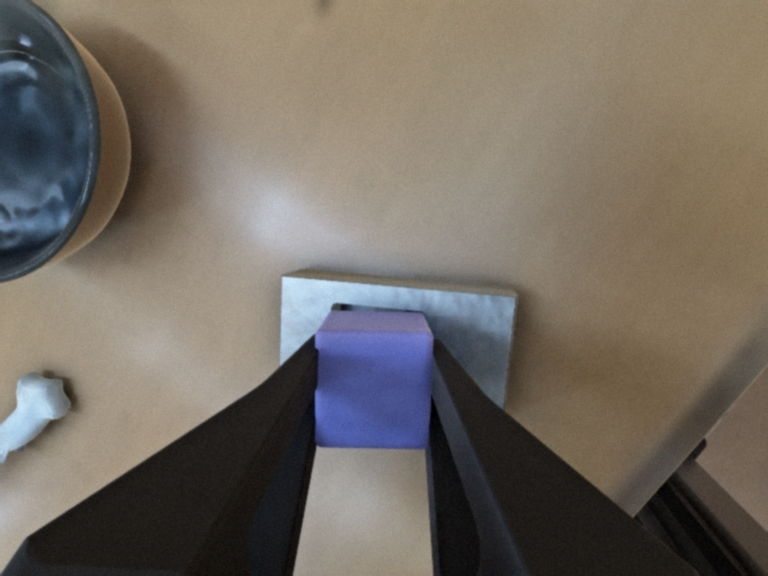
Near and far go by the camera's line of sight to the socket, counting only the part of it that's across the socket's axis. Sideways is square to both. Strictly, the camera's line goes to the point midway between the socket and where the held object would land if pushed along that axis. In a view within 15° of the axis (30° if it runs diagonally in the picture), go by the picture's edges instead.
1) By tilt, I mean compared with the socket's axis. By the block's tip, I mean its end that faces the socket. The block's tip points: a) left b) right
a

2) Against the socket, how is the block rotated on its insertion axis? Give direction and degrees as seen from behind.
Anticlockwise 2°

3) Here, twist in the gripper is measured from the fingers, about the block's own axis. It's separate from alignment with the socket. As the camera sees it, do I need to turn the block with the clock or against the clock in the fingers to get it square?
with

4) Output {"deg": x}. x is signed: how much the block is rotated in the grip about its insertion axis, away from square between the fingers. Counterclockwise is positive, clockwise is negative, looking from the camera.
{"deg": 2}

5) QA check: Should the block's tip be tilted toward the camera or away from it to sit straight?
The tip should be tilted 6° toward the camera.
